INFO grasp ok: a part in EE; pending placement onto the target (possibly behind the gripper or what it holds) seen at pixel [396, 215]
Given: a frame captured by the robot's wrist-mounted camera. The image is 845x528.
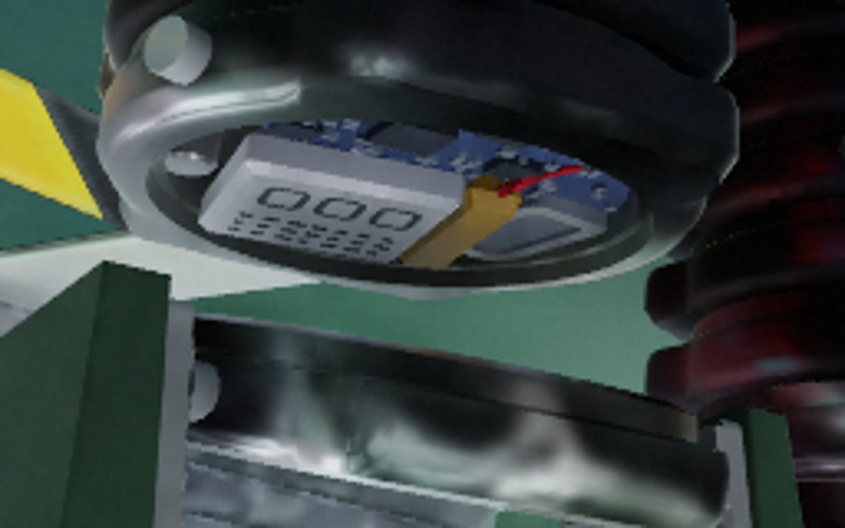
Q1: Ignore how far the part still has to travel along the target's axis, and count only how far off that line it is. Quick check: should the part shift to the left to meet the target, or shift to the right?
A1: It should shift to the left.

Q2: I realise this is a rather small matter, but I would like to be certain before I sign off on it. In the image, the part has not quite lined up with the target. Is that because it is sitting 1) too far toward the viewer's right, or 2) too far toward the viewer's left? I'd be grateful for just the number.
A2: 1

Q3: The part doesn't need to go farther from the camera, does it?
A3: No, it doesn't.

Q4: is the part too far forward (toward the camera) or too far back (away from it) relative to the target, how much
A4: too far back, 10.9 mm

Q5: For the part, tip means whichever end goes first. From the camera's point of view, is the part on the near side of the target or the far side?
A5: The far side.

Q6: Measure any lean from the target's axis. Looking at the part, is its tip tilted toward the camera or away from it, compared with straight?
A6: toward

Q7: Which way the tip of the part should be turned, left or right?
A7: It should be turned to the left.

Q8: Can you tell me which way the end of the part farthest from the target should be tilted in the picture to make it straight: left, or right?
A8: Right

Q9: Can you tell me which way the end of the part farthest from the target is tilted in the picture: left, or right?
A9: Left
